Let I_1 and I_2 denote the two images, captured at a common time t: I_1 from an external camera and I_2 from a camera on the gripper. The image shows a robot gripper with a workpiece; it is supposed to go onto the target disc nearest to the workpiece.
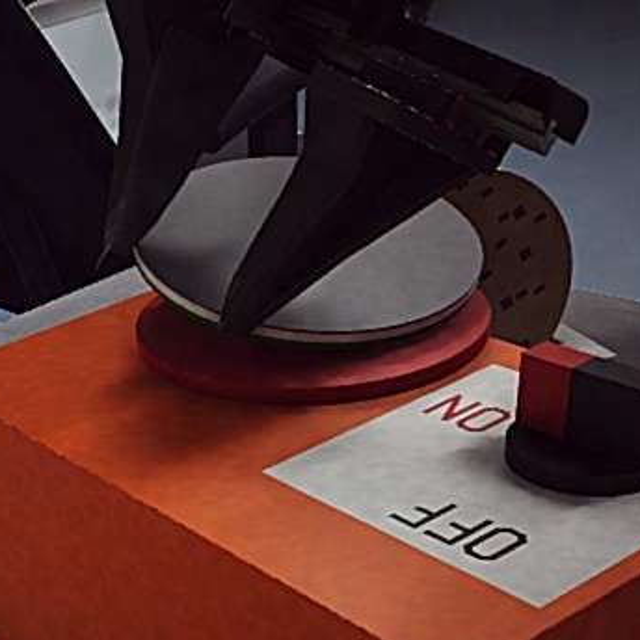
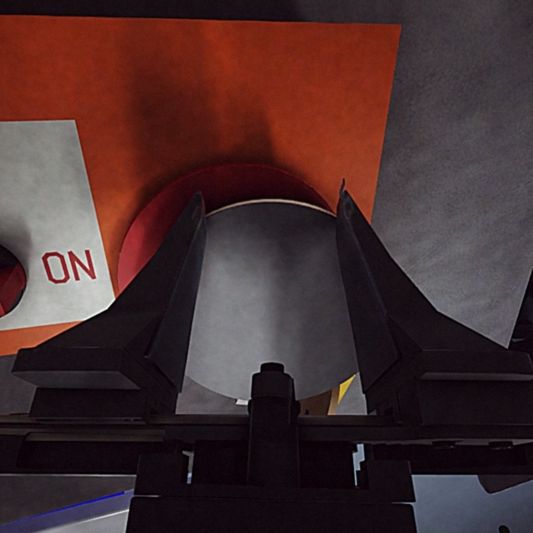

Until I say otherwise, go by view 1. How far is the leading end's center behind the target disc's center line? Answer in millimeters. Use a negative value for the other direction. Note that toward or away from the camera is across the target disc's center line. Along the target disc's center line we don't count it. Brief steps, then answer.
View 1: leading end at (302, 251), target disc at (307, 313)
View 2: leading end at (270, 310), target disc at (238, 278)
Let g be the gap along the axis, d the offset away from view 1's camera, and s the offset to the right in view 1
s ≈ -1.5 mm
In view 1 it looks 20.3 mm out along the axis: 0.92 g + 0.38 d = 20.3
In view 2 it looks 9.7 mm across the axis (right is positive): 0.53 d - 0.85 s = 9.7
Solving: g = 15.5 mm, d = 15.9 mm
Final answer: 15.9
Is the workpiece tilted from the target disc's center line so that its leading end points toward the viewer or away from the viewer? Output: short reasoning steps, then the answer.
If it were straight, the workpiece would be seen about 70° from end-on
It's seen about 60° from end-on
Its back end leans 70 - 60 = 10° toward the viewer, so its leading end points away from the viewer
Final answer: Away
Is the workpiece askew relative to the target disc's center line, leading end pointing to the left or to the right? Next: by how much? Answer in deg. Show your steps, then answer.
Leading end at (302, 251)
10 mm back along its center line: (306, 224)
If it were straight, that would be at (302, 222)
The difference has a component of 4.7 px to the right
At about 3.16 px/mm, that's 4.7 / 3.16 = 1.5 mm
Its back end leans asin(1.5 / 10) = 9° that way, so its leading end points to the left
Final answer: 9 degrees left
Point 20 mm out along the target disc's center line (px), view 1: (307, 254)
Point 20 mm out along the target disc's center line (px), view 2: (246, 301)
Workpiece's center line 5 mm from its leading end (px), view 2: (270, 316)
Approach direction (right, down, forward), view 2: [-0.23, -0.49, 0.84]
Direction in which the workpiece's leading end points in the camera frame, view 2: [0.00, -0.48, 0.87]
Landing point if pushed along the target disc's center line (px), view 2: (263, 292)
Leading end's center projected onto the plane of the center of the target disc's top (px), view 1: (302, 295)
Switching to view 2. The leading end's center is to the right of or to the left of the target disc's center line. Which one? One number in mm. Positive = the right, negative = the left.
9.1
